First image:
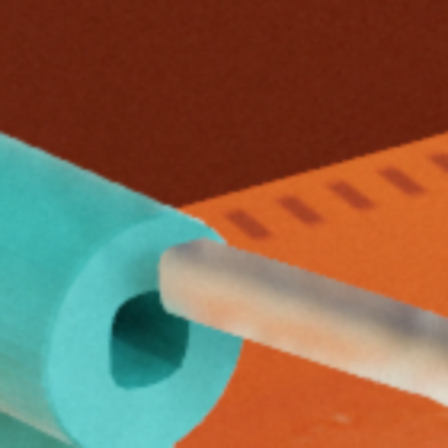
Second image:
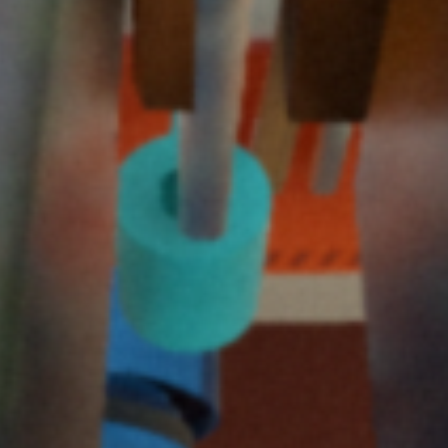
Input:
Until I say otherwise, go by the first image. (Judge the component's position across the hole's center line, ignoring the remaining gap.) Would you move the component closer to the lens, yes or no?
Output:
No

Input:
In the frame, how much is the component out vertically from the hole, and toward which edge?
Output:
5.2 mm, toward the top edge

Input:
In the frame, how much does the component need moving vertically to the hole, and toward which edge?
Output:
5.2 mm, toward the bottom edge

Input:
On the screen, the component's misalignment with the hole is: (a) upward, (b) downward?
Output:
(a) upward

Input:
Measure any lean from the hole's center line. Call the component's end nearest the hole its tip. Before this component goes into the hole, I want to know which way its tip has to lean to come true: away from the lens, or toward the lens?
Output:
Toward the lens

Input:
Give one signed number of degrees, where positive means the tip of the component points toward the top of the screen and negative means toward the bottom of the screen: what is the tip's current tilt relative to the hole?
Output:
-4

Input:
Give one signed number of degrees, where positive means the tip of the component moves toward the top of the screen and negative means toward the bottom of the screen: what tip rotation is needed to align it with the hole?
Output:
4

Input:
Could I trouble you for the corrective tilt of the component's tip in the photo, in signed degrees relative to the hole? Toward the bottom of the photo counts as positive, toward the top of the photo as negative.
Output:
-4°
